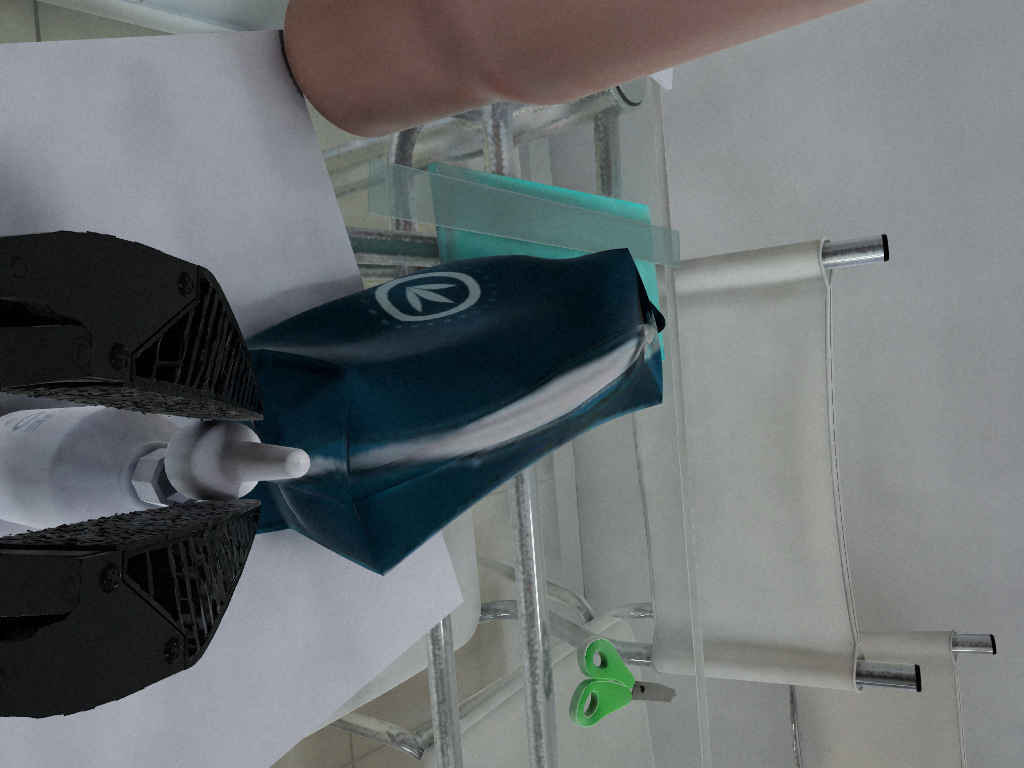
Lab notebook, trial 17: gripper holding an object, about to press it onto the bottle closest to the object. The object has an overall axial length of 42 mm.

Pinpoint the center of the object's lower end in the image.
[201, 459]
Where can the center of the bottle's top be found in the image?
[181, 479]
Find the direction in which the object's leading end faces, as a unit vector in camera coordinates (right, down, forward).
[-0.75, 0.05, 0.66]
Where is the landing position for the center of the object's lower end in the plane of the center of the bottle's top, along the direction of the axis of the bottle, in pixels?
[194, 459]
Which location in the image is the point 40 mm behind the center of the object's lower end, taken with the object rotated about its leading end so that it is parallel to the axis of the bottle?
[291, 464]
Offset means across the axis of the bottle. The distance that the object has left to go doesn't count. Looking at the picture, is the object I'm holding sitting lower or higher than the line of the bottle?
higher
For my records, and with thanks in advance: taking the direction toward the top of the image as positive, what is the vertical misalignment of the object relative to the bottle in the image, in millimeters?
+5.0 mm
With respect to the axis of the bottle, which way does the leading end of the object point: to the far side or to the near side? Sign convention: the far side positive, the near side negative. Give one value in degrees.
-0.8
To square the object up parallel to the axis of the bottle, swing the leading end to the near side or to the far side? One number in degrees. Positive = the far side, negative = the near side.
0.8
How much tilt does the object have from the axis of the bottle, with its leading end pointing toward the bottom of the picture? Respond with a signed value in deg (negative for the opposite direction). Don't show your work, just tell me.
0.5
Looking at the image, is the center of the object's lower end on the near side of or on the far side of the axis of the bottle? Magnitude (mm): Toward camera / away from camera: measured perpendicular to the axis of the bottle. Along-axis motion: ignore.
far side, 2.8 mm
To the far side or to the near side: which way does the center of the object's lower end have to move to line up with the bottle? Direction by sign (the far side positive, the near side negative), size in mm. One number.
-2.8
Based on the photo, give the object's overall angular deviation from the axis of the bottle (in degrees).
1.0°
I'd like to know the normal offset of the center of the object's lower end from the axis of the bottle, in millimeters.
5.7 mm
